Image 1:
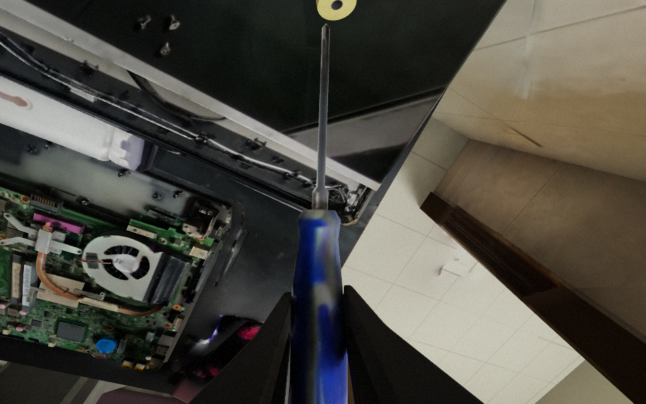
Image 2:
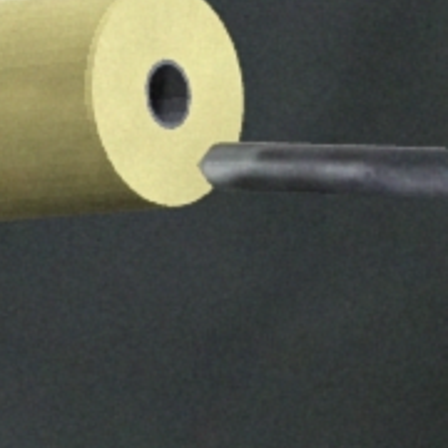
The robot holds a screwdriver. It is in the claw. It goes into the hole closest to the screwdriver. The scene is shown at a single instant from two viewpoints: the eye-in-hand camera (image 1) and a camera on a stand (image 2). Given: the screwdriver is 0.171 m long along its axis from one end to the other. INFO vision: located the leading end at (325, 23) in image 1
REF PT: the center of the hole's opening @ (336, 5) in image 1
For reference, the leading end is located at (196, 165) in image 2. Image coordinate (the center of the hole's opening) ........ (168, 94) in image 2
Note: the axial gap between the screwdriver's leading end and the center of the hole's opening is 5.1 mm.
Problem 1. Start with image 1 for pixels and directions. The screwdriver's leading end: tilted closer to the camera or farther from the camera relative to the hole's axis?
Farther

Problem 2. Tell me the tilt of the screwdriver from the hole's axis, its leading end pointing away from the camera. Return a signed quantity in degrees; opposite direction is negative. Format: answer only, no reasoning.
3
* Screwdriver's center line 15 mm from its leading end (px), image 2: (323, 167)

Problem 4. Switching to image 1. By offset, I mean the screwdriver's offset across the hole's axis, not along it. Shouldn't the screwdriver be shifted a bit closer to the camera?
Yes

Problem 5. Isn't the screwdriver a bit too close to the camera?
No
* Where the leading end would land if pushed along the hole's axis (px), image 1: (324, 12)
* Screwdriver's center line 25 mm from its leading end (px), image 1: (324, 75)
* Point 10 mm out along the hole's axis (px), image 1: (340, 26)
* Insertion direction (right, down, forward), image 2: [-0.67, 0.05, 0.74]
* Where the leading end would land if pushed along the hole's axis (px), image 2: (148, 169)
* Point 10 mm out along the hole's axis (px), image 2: (264, 85)
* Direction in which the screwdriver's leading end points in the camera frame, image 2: [-0.56, -0.02, 0.83]
